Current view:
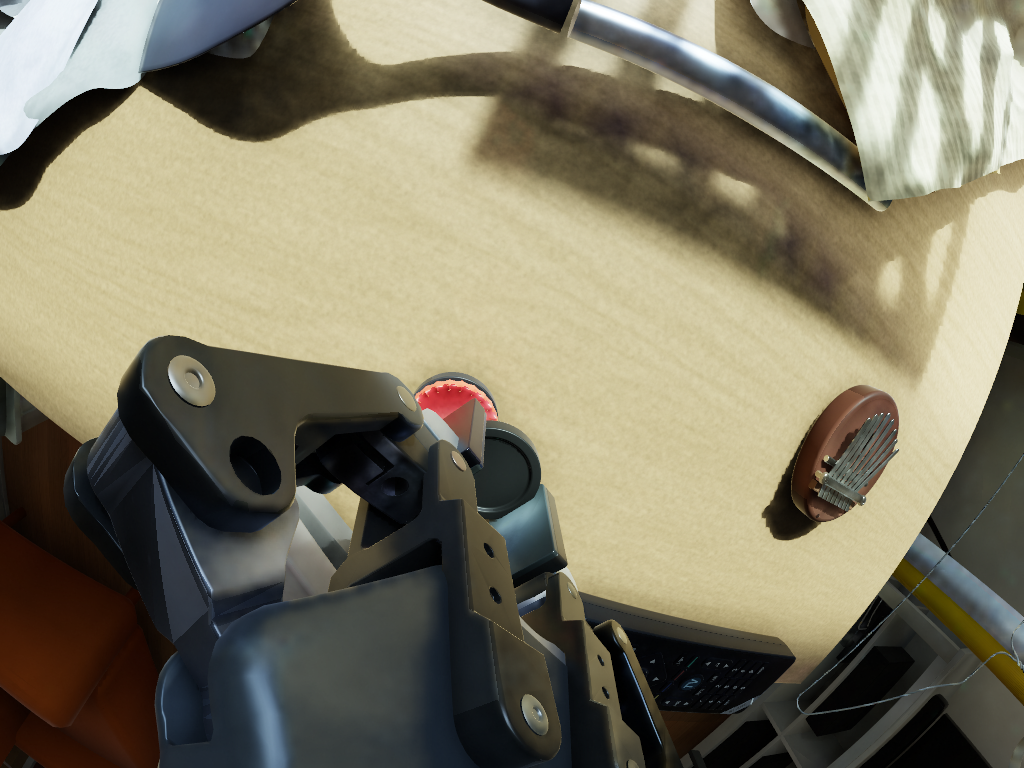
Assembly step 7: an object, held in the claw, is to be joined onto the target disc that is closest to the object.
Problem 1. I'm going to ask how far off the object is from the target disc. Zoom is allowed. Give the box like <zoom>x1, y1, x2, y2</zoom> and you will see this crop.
<zoom>310, 310, 630, 630</zoom>
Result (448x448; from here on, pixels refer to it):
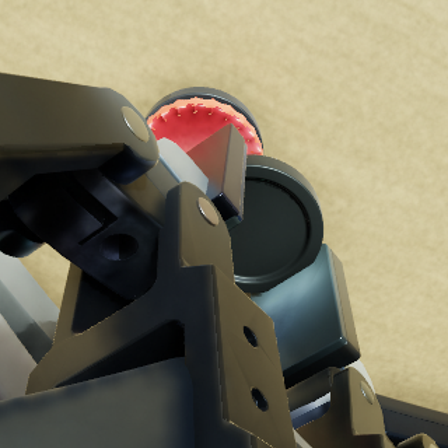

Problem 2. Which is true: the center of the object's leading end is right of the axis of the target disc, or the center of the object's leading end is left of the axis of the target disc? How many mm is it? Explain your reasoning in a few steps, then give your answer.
Leading end at [251, 219], target disc at [196, 169]
Gap along the axis ≈ 10.3 mm
Pushed straight on, it lands at [249, 200]
Its miss has a component of 52.5 px right
Scale that way ≈ 4.19 px/mm
Offset = 52.5 / 4.19 = 12.5 mm
Answer: Right, 12.5 mm

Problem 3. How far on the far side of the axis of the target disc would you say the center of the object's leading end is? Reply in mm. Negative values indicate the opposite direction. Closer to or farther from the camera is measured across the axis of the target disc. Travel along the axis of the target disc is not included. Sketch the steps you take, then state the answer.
Leading end at [251, 219], target disc at [196, 169]
Gap along the axis ≈ 10.3 mm
Pushed straight on, it lands at [249, 200]
Its miss has a component of 31.2 px farther from the camera
Scale that way ≈ 3.85 px/mm
Offset = 31.2 / 3.85 = 8.1 mm
Answer: 8.1

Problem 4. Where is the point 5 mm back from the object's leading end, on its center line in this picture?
[250, 229]

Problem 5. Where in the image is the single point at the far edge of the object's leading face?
[250, 278]

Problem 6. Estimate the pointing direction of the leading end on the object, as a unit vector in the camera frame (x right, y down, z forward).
[-0.02, -0.28, 0.96]

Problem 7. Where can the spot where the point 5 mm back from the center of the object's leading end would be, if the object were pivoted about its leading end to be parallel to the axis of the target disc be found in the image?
[252, 229]

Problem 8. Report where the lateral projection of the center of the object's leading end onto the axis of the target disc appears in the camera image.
[195, 186]
